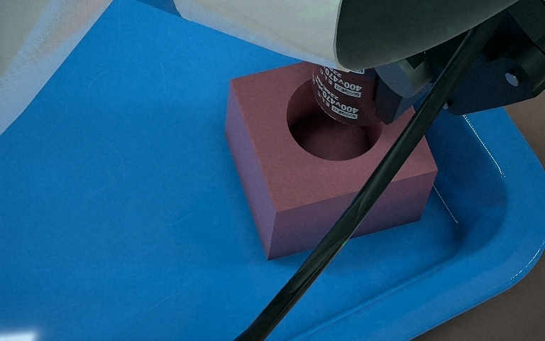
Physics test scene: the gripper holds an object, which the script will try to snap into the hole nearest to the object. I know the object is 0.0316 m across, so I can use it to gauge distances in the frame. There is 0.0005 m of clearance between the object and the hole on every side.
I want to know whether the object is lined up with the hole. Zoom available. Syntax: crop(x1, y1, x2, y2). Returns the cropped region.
crop(230, 0, 460, 230)
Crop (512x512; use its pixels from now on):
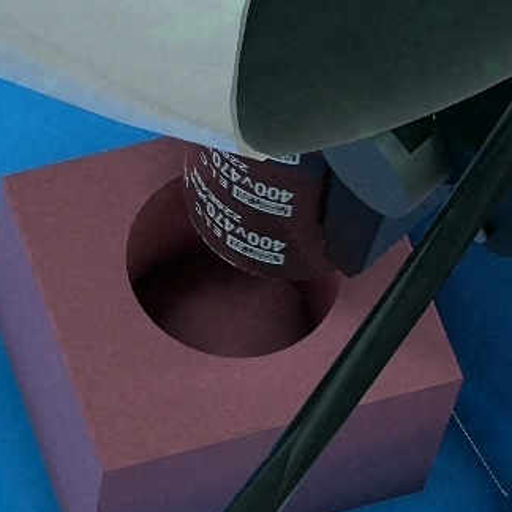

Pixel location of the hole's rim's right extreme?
x=340, y=285

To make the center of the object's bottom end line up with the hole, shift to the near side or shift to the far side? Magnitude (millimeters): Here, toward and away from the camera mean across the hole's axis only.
12.2 mm to the near side

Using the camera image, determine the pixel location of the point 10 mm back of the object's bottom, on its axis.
x=292, y=157

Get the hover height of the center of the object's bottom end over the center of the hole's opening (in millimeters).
3.6

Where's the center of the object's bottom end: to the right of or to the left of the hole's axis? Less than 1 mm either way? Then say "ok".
right

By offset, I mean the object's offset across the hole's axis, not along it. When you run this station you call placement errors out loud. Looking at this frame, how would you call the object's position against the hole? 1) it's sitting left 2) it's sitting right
2

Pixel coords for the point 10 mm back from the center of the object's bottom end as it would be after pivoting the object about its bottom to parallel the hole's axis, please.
x=295, y=155

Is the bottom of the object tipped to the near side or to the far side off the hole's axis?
far side

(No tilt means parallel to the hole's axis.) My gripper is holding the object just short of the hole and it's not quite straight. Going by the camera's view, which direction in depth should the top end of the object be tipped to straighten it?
Away from the camera

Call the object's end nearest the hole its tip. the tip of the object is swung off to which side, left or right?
right

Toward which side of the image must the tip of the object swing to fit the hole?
Left

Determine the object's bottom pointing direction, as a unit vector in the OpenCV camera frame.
[-0.02, 0.40, 0.92]

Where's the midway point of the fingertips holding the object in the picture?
x=299, y=138

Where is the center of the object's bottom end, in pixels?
x=287, y=188

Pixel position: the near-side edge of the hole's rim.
x=212, y=354
